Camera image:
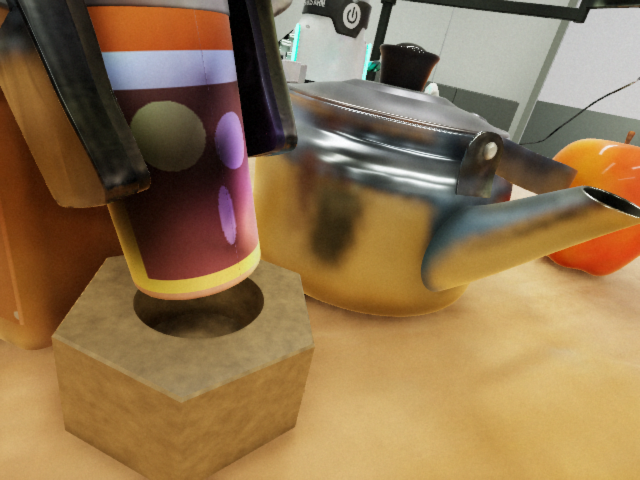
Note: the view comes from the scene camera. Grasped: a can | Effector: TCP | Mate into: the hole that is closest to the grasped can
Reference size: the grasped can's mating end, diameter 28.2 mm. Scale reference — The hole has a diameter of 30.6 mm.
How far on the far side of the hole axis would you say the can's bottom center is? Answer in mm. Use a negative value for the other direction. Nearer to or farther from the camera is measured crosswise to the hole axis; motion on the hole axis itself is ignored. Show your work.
Bottom at (200, 268), hole at (202, 297)
Gap along the axis ≈ 10.1 mm
Pushed straight in, it lands at (197, 304)
Its miss has a component of 7.0 px towards the camera
Scale that way ≈ 2.45 px/mm
Offset = 7.0 / 2.45 = 2.9 mm
Answer: -2.9
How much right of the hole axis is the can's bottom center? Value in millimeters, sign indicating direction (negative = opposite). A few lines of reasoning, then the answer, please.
Bottom at (200, 268), hole at (202, 297)
Gap along the axis ≈ 10.1 mm
Pushed straight in, it lands at (197, 304)
Its miss has a component of 4.2 px left
Scale that way ≈ 4.28 px/mm
Offset = 4.2 / 4.28 = 1.0 mm
Answer: -1.0
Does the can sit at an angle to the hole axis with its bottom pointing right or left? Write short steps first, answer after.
Bottom at (200, 268)
30 mm back along its center line: (173, 134)
If it were straight, that would be at (209, 137)
The difference has a component of 35.9 px left
At about 5.48 px/mm, that's 35.9 / 5.48 = 6.6 mm
Its top leans asin(6.6 / 30) = 13° that way, so its bottom points right
Answer: Right
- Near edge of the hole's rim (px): (199, 339)
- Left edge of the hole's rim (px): (134, 295)
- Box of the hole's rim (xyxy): [133, 265, 263, 338]
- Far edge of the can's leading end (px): (202, 242)
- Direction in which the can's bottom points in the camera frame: [0.03, 0.89, 0.45]
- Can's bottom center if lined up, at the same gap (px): (205, 262)
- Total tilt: 13°
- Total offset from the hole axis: 3.0 mm
